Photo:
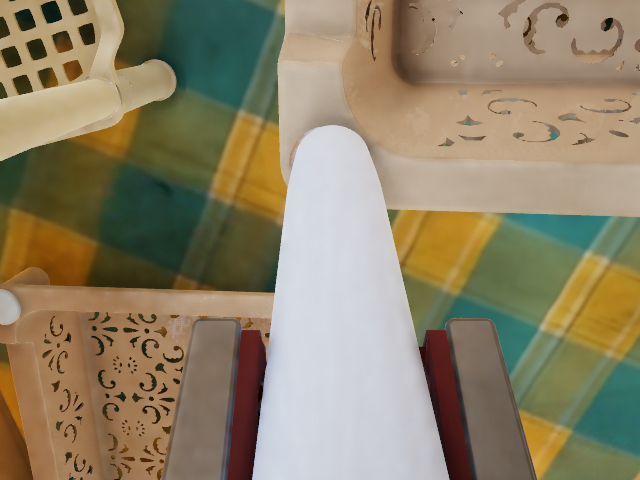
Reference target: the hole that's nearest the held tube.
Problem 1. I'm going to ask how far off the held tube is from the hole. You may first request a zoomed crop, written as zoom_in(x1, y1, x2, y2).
zoom_in(190, 40, 470, 320)
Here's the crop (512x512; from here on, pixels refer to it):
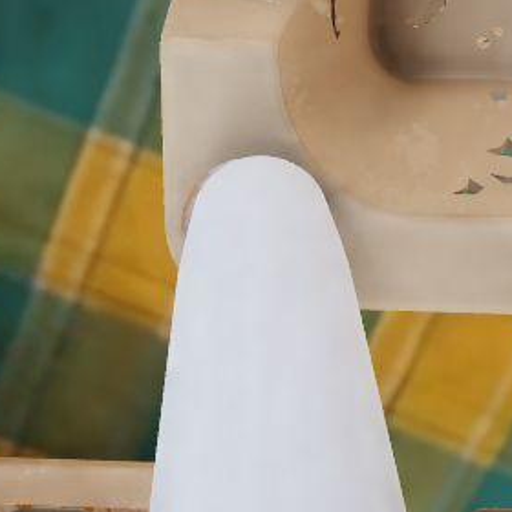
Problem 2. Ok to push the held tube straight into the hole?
No. Tilt the held tube's tail end 6 degrees left and 8 degrees up in the image, pivoting on its leading end. Move the held tube 0.2 cm left and 0.2 cm down in the image. Then slide it straight in.
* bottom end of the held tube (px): (260, 220)
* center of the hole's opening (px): (250, 227)
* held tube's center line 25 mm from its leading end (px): (265, 317)
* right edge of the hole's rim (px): (321, 229)
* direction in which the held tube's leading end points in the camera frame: [0.00, -0.46, 0.89]
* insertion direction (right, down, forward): [0.11, -0.34, 0.93]
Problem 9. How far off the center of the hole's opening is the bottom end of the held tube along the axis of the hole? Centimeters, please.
Can't tell exactly when looking along the axis: roughly 0 to 0.9 cm. A side view would help.
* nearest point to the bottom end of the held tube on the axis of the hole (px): (245, 240)
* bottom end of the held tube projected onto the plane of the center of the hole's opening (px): (265, 208)
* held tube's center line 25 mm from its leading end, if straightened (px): (235, 282)
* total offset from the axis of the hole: 0.3 cm
